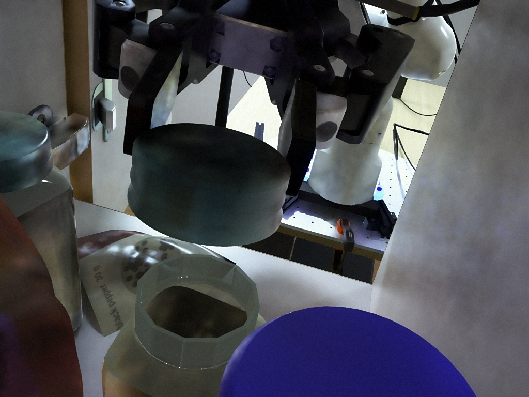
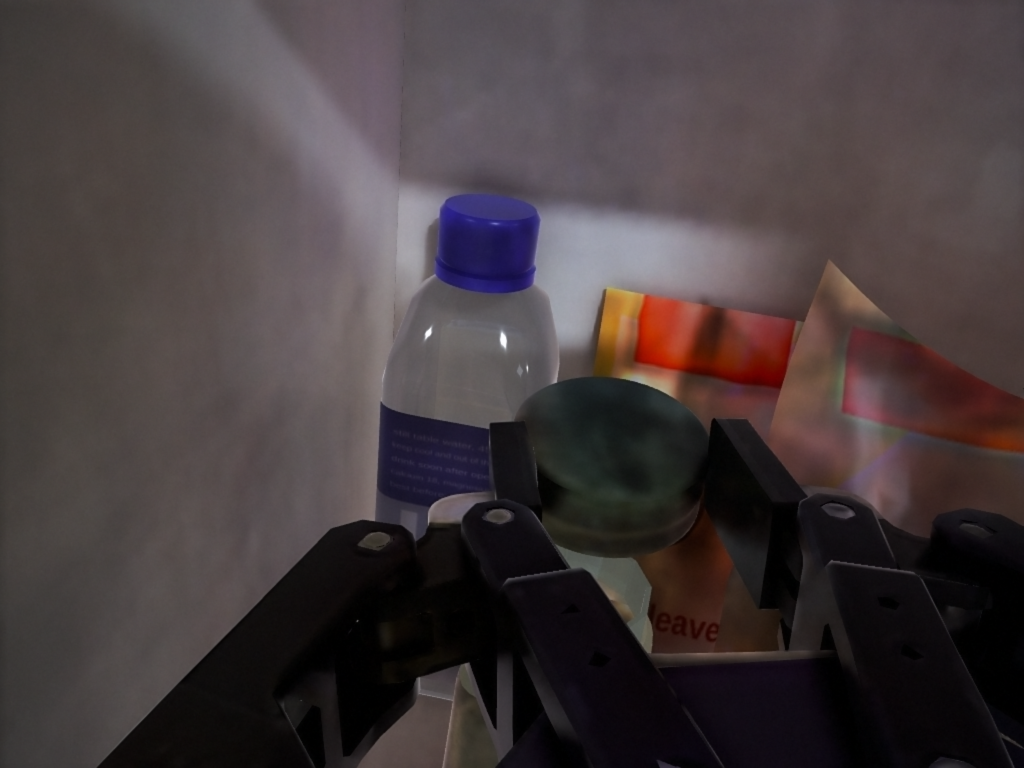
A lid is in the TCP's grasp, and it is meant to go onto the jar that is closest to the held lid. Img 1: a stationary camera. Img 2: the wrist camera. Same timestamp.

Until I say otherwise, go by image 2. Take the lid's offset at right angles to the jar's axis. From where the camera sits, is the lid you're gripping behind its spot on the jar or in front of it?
In front
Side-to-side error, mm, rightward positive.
2.4 mm
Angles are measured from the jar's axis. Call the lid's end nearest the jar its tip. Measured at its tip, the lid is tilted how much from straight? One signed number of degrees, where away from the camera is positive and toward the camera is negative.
+7°
